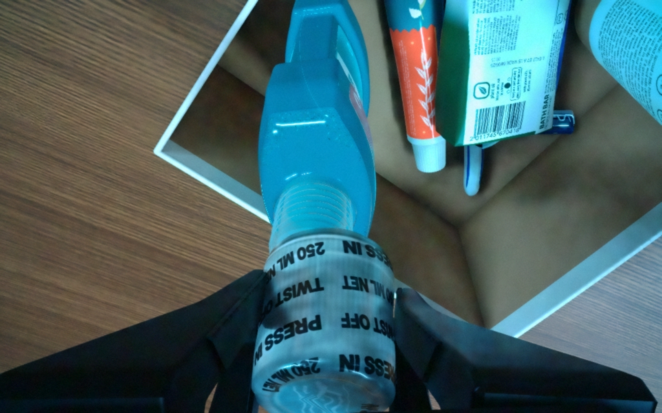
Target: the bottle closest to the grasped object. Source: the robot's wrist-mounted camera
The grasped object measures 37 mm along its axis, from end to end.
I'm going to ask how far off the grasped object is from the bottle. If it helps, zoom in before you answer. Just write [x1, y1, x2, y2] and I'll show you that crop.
[160, 3, 570, 413]
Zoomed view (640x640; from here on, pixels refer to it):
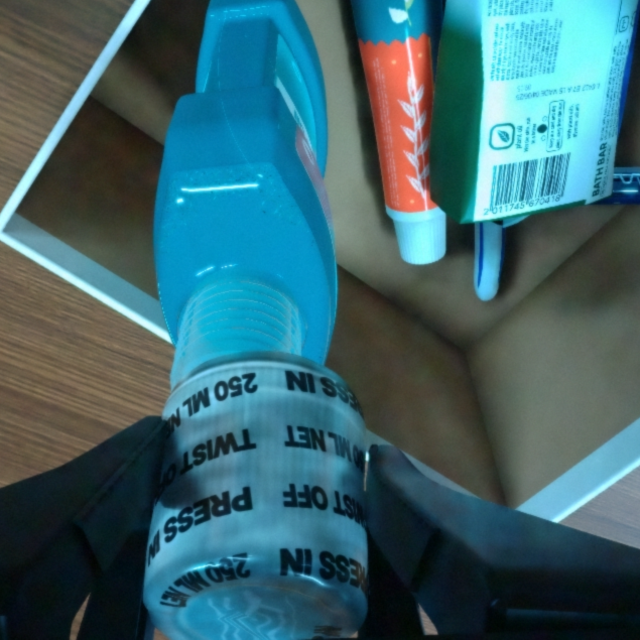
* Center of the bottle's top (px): (234, 402)
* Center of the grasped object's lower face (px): (263, 407)
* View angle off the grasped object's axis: 53.3°
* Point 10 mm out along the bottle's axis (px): (230, 438)
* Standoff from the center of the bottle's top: 13.6 mm
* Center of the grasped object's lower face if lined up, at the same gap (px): (229, 452)
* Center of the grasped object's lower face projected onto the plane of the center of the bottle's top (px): (266, 358)

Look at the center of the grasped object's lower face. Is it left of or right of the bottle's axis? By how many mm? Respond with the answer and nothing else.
5.3 mm right

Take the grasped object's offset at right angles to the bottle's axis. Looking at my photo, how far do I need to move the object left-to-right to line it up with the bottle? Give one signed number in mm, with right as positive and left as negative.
-5.3 mm

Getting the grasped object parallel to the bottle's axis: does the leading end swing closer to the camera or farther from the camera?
Farther

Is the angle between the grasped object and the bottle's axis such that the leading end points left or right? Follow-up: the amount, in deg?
1.1° left

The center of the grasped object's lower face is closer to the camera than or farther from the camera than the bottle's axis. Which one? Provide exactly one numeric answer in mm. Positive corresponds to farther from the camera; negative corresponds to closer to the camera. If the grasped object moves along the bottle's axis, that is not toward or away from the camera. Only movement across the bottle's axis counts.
-10.6

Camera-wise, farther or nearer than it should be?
Nearer
